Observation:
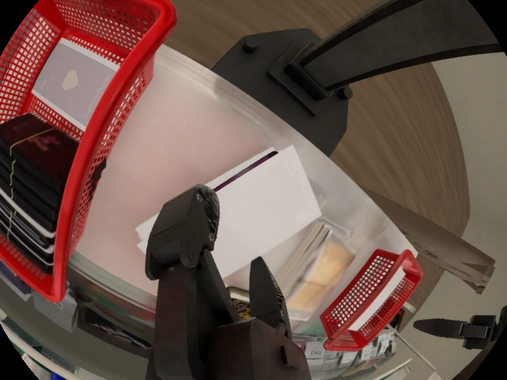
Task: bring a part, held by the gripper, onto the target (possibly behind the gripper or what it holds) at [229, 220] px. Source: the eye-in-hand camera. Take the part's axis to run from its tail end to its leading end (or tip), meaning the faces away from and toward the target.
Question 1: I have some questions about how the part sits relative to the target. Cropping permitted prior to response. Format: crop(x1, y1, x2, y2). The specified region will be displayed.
crop(100, 70, 410, 380)
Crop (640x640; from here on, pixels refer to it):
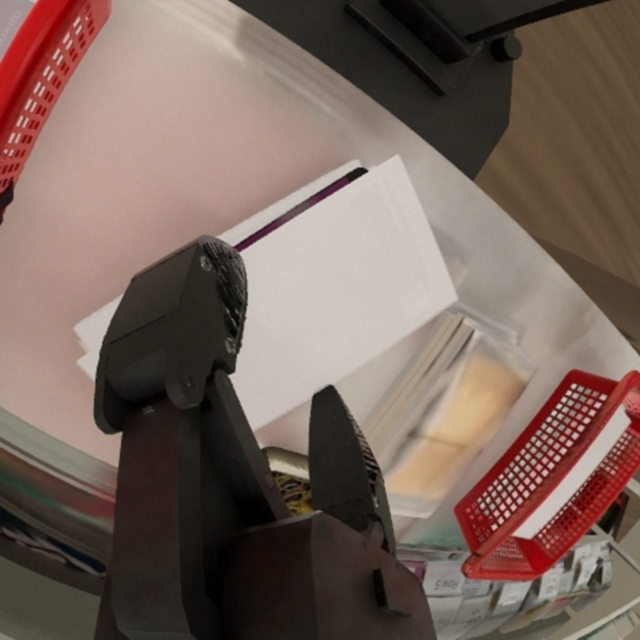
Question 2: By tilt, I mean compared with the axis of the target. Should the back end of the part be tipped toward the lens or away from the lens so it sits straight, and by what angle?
Toward the lens, 7°
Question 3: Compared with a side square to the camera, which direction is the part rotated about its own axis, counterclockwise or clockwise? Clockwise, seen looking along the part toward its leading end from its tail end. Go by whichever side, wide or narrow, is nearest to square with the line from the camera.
counterclockwise
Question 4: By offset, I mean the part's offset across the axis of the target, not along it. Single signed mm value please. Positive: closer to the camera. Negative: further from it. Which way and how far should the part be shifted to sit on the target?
4.8
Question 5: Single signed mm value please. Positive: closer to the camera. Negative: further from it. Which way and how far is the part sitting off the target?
-4.8
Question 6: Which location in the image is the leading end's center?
[278, 333]
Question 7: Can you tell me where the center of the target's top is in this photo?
[268, 310]
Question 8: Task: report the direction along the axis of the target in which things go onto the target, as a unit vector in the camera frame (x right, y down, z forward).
[-0.25, -0.22, 0.94]
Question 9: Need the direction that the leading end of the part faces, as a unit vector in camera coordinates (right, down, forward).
[-0.28, -0.33, 0.90]
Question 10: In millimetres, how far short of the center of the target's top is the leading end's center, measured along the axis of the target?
18.0 mm
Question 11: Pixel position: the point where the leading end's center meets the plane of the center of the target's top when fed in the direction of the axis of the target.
[272, 318]
